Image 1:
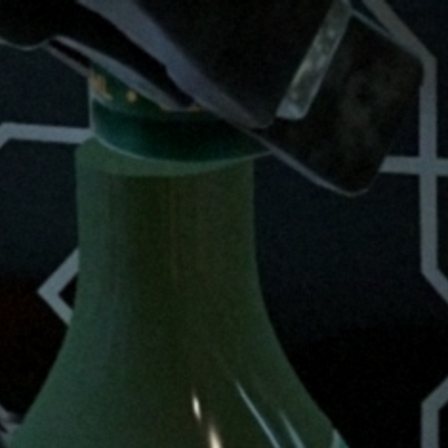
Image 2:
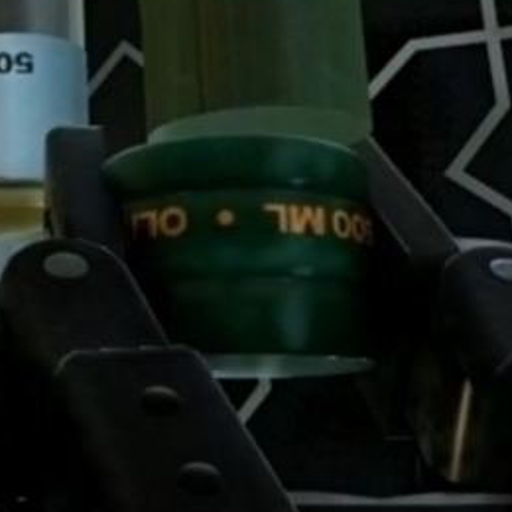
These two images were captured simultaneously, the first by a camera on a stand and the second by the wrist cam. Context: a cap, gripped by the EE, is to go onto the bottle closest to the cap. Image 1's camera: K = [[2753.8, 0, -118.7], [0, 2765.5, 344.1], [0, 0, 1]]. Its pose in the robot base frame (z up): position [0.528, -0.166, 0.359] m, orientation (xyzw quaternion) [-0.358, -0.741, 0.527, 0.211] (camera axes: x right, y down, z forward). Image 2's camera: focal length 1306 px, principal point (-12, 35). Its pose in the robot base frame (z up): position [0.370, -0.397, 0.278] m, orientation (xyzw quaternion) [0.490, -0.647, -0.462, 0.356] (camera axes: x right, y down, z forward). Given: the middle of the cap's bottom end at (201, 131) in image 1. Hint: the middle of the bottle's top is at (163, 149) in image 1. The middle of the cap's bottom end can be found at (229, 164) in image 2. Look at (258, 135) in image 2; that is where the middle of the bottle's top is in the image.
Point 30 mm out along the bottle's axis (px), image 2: (279, 409)
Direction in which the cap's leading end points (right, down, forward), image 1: [0.06, 0.93, 0.37]
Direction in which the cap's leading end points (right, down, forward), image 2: [0.01, -0.95, 0.33]
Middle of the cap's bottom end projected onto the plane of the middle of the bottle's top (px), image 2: (228, 146)
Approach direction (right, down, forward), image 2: [-0.01, -0.95, 0.32]
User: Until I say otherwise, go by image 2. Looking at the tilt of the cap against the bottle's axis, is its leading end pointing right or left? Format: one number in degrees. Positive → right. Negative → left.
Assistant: 1
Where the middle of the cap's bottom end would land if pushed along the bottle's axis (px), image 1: (201, 145)
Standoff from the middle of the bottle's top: 2 mm
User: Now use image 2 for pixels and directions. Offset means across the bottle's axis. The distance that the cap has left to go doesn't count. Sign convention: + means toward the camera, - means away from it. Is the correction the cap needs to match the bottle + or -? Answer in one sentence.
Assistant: The correction is +.
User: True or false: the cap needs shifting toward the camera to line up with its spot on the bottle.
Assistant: True
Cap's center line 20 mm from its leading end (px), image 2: (238, 338)
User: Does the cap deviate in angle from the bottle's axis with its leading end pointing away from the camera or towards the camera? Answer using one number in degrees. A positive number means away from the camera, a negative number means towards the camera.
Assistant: 1
